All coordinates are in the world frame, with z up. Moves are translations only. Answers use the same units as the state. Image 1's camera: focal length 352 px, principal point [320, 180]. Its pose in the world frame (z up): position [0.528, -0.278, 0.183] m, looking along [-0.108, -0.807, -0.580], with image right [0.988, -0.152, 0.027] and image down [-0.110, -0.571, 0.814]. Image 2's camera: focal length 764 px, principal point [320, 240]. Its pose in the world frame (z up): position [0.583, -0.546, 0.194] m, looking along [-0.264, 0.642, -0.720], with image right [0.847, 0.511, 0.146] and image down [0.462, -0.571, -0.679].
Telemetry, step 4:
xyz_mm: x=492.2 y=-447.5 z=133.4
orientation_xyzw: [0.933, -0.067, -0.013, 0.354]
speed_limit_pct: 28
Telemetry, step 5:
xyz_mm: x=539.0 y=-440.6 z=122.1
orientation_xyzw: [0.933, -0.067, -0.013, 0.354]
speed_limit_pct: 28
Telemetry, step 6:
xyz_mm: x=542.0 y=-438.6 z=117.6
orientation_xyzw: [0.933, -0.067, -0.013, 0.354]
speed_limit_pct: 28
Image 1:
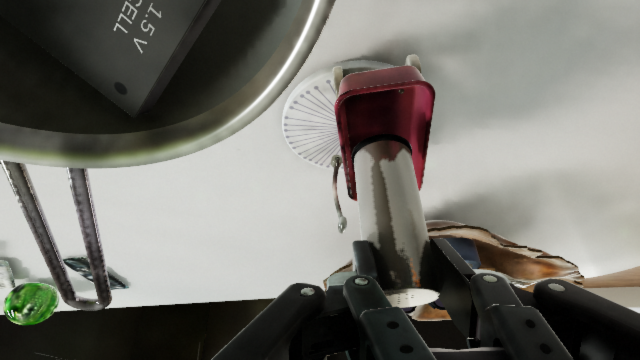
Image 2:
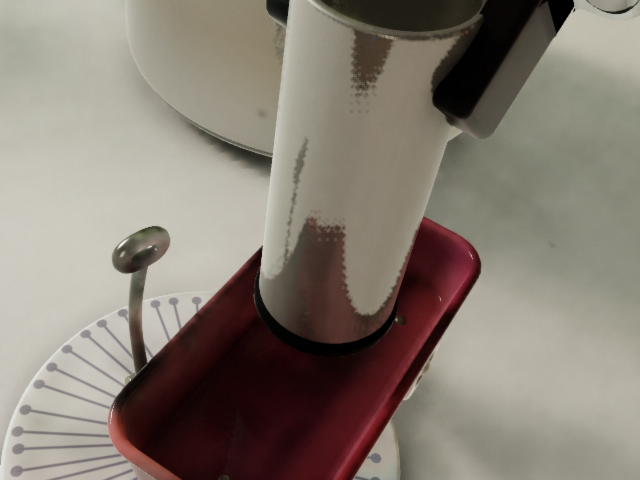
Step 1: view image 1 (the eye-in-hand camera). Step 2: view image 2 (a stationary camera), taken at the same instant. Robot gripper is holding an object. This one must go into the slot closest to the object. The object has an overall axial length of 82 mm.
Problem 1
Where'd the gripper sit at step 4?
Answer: x=492.2 y=-447.5 z=133.4
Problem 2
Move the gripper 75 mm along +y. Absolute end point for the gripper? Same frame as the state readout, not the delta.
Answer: x=542.0 y=-363.6 z=117.6
